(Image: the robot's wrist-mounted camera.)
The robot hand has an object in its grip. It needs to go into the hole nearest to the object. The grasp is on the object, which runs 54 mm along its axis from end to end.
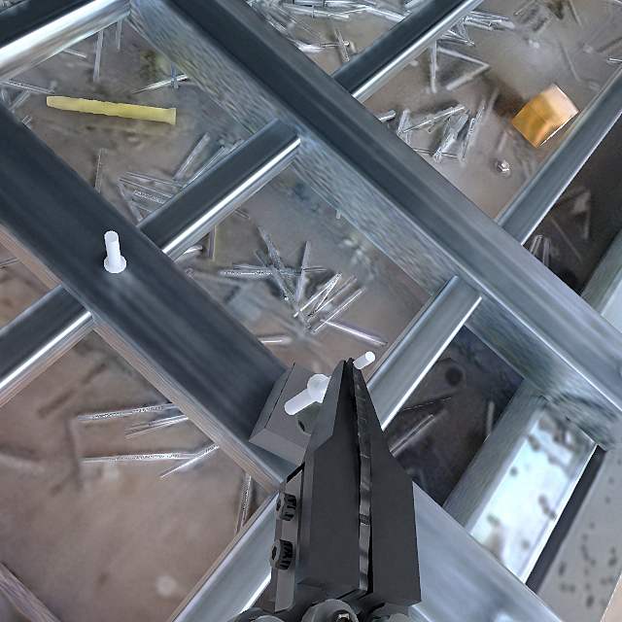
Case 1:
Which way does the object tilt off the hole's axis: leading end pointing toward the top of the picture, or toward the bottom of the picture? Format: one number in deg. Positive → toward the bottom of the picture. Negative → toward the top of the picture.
4
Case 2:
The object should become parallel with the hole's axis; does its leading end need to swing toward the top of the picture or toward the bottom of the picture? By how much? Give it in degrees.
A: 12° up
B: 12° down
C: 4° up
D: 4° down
C
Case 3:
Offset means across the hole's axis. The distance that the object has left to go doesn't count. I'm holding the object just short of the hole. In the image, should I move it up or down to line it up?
down
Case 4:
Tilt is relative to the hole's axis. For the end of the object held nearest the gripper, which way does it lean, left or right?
right
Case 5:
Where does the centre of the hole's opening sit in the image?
[312, 418]
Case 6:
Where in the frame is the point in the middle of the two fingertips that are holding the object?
[345, 358]
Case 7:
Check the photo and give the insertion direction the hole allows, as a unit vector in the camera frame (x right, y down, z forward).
[-0.27, 0.34, 0.90]
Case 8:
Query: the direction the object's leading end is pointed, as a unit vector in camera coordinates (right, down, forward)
[-0.40, 0.39, 0.83]
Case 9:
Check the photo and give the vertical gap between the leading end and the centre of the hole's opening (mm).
9.4 mm
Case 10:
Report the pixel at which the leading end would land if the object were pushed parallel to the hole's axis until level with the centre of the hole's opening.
[284, 412]
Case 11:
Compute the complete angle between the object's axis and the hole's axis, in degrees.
9°
